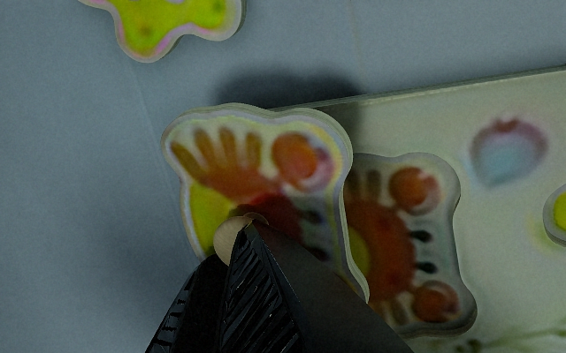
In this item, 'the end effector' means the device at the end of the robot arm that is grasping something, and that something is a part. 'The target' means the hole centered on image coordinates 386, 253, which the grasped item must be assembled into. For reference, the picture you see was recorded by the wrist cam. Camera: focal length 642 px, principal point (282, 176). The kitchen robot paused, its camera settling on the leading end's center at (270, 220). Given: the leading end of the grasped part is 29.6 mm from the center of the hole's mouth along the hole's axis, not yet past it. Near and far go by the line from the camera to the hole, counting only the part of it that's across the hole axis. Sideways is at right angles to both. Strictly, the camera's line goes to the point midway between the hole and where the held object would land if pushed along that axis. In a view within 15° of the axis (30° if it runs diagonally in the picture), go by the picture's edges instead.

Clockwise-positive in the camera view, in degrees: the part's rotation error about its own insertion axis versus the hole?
5°
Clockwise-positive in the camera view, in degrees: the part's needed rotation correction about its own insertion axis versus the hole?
-5°
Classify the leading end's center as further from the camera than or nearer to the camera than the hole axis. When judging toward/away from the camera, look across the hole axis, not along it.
nearer
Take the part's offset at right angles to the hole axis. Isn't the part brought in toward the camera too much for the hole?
Yes
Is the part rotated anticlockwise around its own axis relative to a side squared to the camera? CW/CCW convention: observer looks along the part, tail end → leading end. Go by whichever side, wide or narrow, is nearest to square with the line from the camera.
yes
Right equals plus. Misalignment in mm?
-30.0 mm
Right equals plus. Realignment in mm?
30.0 mm
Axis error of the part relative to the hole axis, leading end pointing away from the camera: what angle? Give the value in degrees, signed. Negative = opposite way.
-6
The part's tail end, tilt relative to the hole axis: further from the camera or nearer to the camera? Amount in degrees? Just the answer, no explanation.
6 deg further
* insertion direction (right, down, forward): [0.29, -0.39, 0.87]
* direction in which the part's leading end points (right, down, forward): [0.32, -0.48, 0.82]
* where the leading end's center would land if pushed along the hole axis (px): (304, 171)
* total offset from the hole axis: 32.4 mm
